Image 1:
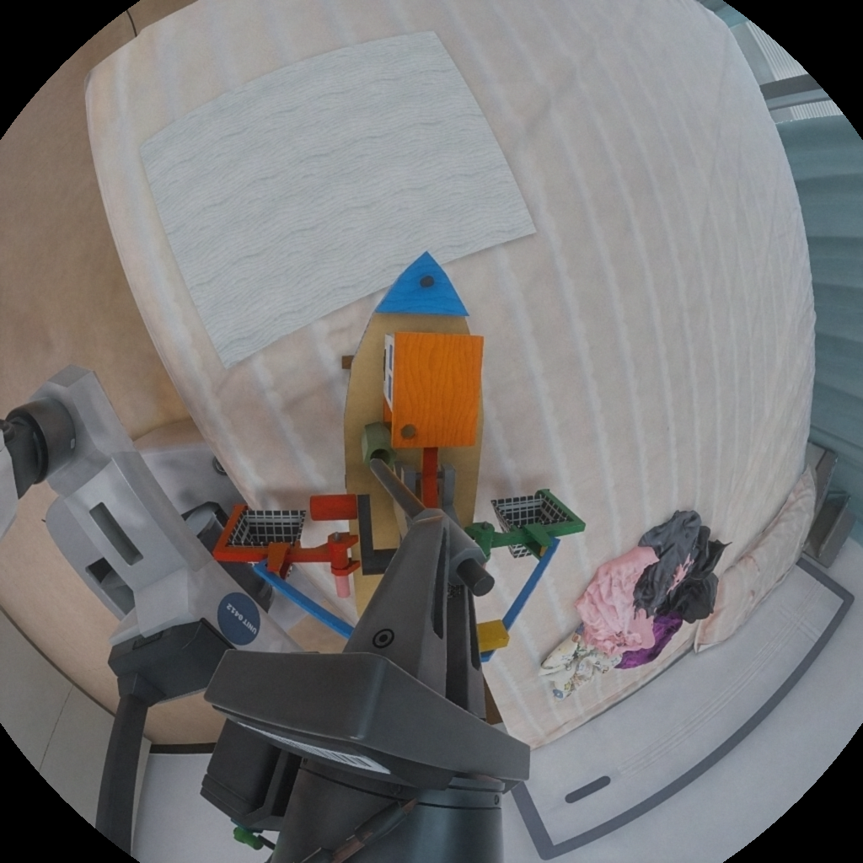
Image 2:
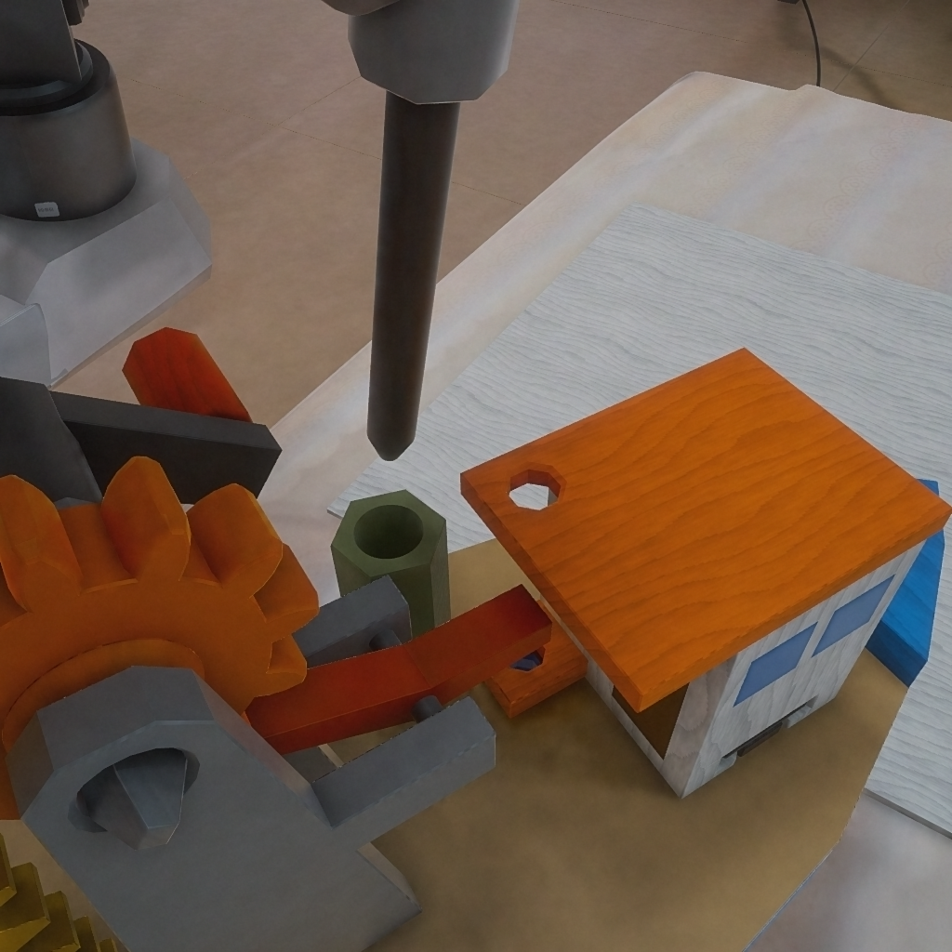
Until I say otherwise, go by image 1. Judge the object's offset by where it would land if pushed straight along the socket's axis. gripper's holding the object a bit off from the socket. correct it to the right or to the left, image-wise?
to the right

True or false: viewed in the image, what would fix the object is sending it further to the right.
True

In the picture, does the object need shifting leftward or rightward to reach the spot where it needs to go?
It needs shifting rightward.

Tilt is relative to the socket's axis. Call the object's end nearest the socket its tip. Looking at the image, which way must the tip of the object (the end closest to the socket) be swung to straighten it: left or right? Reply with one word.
right

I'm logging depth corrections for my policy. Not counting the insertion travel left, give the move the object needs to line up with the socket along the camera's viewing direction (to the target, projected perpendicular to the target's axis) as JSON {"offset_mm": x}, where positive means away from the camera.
{"offset_mm": 5}
